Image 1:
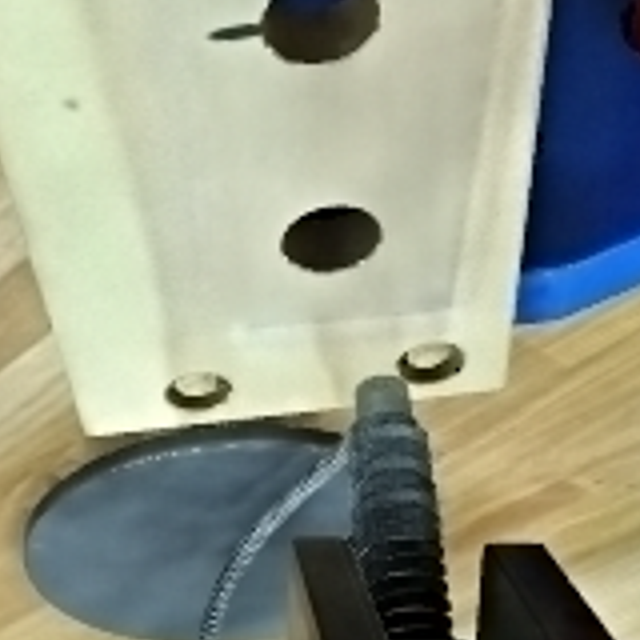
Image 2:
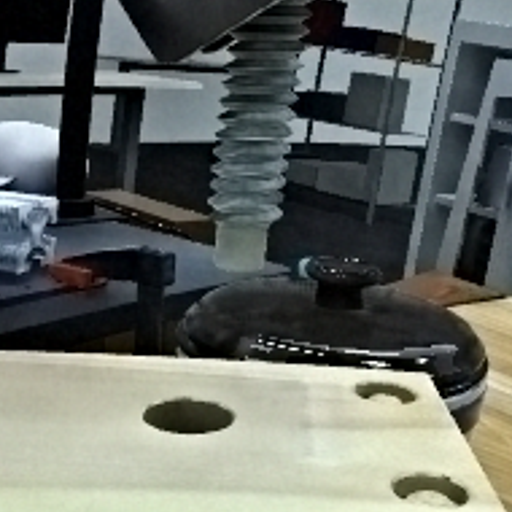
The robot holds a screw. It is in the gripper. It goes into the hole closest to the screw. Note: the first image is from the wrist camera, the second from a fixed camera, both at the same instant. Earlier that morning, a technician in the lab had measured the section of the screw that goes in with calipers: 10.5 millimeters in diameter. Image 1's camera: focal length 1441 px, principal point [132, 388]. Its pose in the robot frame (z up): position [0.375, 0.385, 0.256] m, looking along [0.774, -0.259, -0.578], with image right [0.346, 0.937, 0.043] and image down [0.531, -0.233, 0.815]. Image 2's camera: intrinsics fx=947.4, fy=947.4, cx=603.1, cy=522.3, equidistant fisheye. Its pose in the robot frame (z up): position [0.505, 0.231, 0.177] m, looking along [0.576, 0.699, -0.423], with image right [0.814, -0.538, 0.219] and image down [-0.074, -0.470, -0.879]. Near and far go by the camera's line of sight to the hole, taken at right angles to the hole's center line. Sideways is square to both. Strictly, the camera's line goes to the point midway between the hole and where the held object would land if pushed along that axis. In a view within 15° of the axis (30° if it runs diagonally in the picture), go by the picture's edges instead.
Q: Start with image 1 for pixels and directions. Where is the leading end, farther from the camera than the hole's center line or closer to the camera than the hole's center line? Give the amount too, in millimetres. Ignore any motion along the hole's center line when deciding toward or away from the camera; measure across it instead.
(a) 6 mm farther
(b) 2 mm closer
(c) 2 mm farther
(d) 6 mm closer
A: a

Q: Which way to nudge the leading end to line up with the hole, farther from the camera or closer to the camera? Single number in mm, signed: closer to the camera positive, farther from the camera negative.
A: 6

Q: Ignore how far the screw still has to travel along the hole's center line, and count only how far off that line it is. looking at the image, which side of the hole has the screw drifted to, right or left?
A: right

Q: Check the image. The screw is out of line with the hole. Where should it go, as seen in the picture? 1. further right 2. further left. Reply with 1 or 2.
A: 2

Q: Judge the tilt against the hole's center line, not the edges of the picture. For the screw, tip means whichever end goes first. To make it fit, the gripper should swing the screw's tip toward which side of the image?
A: Left
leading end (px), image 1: [380, 388]
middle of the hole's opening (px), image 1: [331, 240]
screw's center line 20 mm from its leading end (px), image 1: [394, 516]
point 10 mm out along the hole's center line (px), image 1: [340, 295]
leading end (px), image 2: [238, 266]
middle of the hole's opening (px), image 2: [188, 415]
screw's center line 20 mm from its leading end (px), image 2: [254, 131]
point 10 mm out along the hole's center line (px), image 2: [192, 351]
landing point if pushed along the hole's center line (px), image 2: [225, 407]
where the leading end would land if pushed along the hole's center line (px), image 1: [358, 263]
